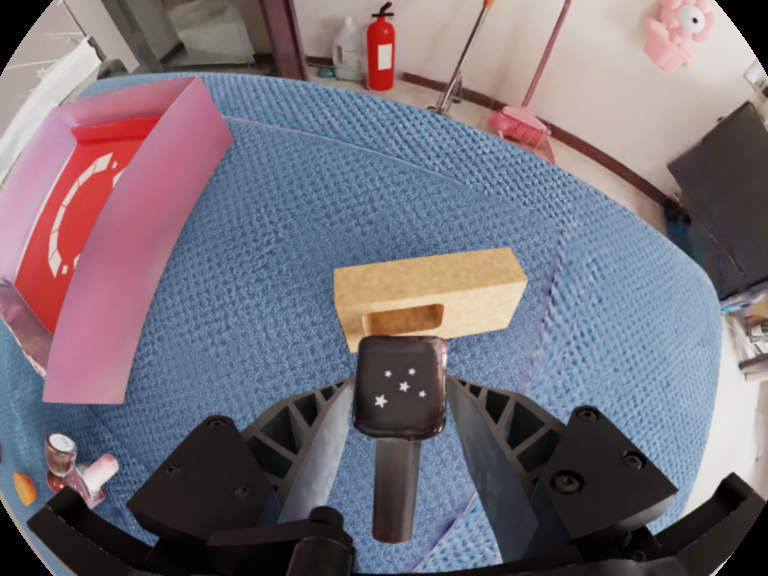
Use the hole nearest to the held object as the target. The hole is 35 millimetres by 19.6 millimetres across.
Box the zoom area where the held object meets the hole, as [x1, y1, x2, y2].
[210, 226, 560, 576]
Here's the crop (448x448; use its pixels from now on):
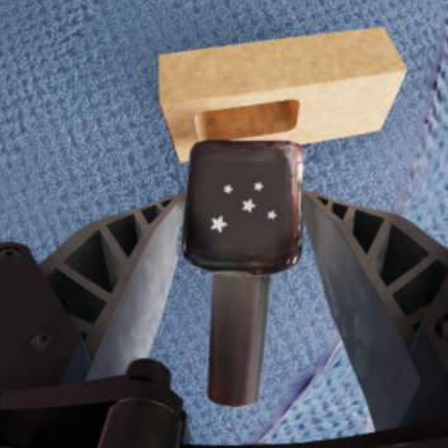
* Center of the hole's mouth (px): [248, 122]
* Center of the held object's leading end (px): [248, 148]
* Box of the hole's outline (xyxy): [193, 97, 301, 144]
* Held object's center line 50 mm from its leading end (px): [239, 311]
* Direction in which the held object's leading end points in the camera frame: [0.06, -0.90, 0.43]
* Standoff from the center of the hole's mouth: 12 mm
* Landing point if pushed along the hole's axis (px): [242, 116]
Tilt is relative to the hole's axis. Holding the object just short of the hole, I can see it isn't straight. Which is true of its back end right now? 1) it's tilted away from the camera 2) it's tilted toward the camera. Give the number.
1
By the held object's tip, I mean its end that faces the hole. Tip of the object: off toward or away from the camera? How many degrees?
Toward, 13°
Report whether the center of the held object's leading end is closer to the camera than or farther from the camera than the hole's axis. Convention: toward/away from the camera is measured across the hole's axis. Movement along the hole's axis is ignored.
Closer
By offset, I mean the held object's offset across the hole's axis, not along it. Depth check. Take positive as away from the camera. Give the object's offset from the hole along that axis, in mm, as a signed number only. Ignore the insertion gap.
-4
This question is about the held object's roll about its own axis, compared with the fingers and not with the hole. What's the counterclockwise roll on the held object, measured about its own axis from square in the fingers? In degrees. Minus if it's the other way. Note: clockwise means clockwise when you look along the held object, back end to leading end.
+8
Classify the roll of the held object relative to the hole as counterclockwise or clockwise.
Counterclockwise
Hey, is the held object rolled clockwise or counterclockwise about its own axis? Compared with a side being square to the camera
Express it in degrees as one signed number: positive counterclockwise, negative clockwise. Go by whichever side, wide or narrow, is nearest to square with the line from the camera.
+8
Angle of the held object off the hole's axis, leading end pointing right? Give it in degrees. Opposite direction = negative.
+13
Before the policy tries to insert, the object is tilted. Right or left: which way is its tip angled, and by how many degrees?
Right, 13 degrees
